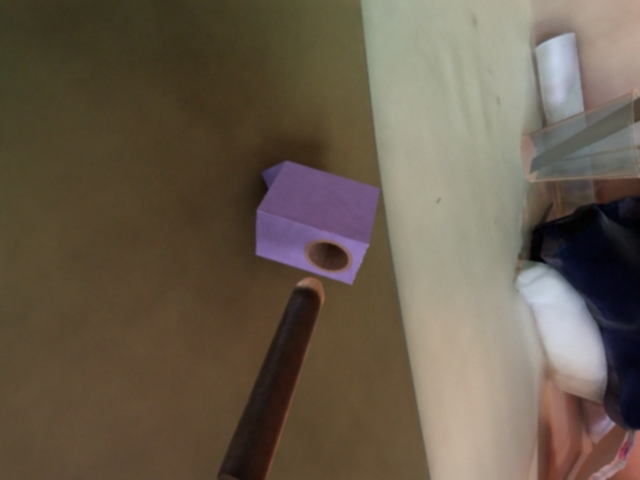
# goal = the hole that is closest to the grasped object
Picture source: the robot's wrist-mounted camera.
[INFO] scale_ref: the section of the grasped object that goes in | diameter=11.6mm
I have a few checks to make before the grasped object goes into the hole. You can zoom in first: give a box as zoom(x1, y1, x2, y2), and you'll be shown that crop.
zoom(240, 170, 470, 400)
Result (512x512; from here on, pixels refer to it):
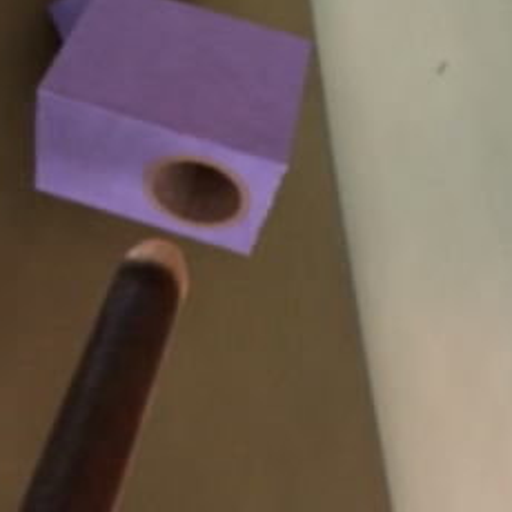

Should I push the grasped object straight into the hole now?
Not yet. Move the grasped object 2.7 mm to the right and 5.4 mm further from the camera. Then push it straight in.
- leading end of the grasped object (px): (160, 253)
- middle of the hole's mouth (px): (196, 193)
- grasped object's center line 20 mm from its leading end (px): (121, 361)
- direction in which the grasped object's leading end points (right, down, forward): [0.27, -0.69, 0.67]
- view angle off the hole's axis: 50°
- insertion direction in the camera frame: [0.25, -0.70, 0.67]
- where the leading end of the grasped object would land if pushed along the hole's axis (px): (188, 171)
